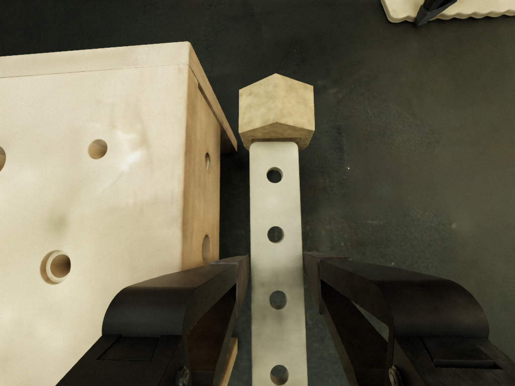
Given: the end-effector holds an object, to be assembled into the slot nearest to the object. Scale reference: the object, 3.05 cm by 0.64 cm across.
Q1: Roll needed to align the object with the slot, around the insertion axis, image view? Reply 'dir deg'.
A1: ccw 6
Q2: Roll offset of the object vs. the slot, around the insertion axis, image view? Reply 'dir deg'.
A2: cw 6
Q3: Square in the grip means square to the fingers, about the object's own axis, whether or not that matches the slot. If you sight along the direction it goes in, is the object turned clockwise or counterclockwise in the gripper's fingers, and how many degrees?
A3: Clockwise, 6 degrees
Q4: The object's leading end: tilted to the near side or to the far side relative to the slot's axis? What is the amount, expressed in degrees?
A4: 0 degrees
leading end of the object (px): (273, 142)
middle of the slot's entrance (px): (276, 140)
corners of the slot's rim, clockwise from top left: (251, 138), (301, 137), (300, 141), (252, 142)
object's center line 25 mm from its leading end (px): (274, 181)
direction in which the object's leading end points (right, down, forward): [-0.01, -0.99, 0.14]
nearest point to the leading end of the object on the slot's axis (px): (276, 142)
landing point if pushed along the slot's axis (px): (273, 140)
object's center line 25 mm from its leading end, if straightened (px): (274, 181)
